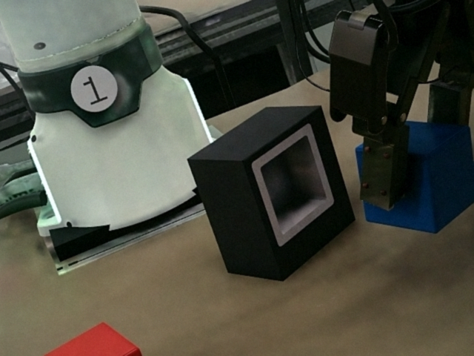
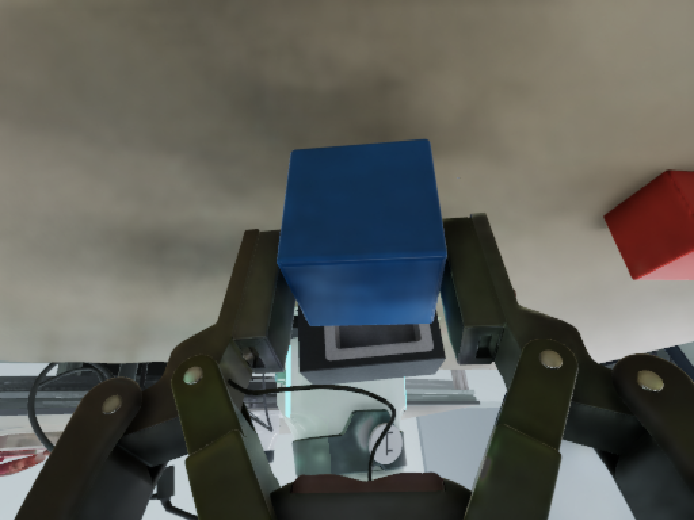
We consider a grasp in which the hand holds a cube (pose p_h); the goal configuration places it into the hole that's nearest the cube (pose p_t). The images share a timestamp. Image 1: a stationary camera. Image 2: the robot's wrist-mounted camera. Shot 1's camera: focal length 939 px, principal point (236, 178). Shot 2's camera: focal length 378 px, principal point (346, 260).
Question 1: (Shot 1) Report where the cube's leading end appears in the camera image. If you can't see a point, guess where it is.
(382, 169)
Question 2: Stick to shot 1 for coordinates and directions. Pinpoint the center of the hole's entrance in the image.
(294, 184)
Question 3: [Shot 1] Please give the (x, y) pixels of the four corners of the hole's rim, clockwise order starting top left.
(259, 167), (306, 134), (327, 199), (282, 235)
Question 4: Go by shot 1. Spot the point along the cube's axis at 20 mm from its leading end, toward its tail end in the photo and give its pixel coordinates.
(410, 173)
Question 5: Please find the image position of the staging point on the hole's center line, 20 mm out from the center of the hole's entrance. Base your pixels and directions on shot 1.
(317, 185)
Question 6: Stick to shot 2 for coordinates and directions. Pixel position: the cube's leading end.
(369, 272)
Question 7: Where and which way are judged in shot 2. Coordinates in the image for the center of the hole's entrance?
(373, 305)
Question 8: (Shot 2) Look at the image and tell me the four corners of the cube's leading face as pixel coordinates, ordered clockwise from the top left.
(315, 230), (422, 224), (433, 324), (308, 328)
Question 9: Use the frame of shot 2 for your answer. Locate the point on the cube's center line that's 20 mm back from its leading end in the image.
(365, 246)
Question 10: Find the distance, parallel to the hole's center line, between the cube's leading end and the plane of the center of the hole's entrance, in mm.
75.3 mm
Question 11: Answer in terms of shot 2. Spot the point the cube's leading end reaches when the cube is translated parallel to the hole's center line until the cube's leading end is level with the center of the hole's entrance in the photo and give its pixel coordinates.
(374, 324)
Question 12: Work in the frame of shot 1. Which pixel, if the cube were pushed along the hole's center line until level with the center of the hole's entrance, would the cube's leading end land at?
(290, 166)
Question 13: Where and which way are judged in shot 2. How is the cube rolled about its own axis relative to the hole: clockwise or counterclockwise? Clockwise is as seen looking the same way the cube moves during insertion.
clockwise
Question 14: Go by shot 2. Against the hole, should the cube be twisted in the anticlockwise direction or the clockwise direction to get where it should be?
anticlockwise
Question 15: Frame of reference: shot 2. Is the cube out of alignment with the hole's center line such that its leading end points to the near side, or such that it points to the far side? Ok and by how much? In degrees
5 deg to the near side
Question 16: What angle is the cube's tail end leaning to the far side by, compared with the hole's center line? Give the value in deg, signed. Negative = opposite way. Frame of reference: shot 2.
5
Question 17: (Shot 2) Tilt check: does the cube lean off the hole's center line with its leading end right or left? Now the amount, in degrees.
1 deg right
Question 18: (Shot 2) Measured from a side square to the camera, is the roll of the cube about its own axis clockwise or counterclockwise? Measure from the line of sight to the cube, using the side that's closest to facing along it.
clockwise
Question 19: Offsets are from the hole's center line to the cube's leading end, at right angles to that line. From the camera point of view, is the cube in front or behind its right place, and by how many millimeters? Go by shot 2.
In front, 12.5 mm
